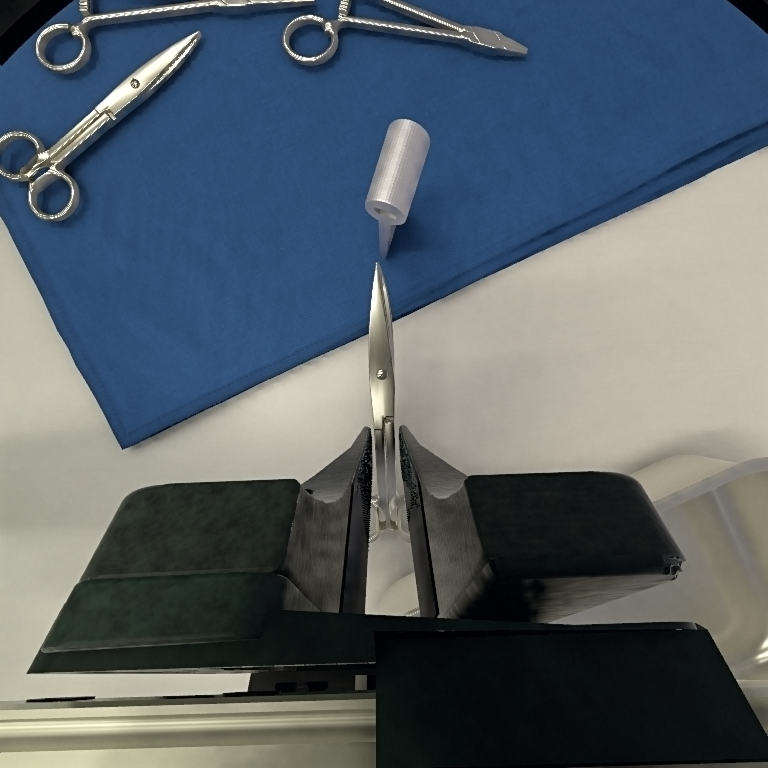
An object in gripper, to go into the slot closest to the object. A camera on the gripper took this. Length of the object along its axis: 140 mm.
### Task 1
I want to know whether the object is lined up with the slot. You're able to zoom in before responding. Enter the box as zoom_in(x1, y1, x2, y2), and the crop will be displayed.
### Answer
zoom_in(290, 180, 460, 350)
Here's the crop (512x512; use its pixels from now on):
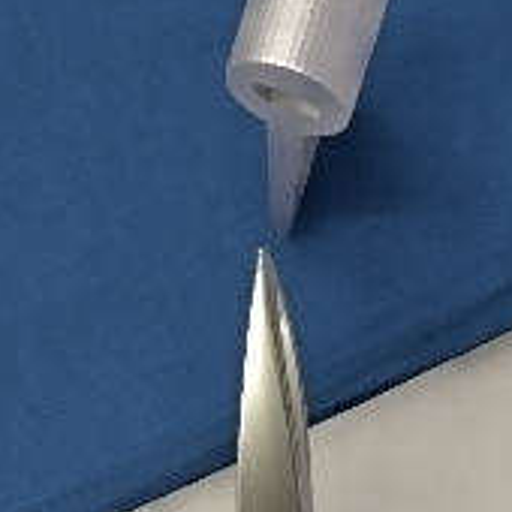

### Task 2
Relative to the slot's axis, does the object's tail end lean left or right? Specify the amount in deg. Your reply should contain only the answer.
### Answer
Right, 21°

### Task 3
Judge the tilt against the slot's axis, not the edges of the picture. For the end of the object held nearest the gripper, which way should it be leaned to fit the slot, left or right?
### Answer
left

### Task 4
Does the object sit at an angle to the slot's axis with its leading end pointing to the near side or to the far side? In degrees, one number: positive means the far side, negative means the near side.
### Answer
-11

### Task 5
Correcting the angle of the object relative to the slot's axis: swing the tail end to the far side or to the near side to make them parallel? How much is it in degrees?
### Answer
Near side, 11°

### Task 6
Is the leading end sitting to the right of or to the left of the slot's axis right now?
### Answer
Right

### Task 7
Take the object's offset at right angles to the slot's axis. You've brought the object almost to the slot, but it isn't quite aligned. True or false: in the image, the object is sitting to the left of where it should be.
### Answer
False

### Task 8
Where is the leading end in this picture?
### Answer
[263, 247]

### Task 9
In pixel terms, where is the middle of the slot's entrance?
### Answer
[286, 100]

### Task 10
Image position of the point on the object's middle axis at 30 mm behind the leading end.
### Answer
[273, 468]

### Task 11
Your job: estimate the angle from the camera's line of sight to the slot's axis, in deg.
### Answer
66°

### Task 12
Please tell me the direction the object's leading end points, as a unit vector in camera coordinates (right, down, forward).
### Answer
[-0.04, -0.96, -0.27]

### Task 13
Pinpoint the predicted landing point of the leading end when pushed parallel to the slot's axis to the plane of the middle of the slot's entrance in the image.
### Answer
[307, 108]
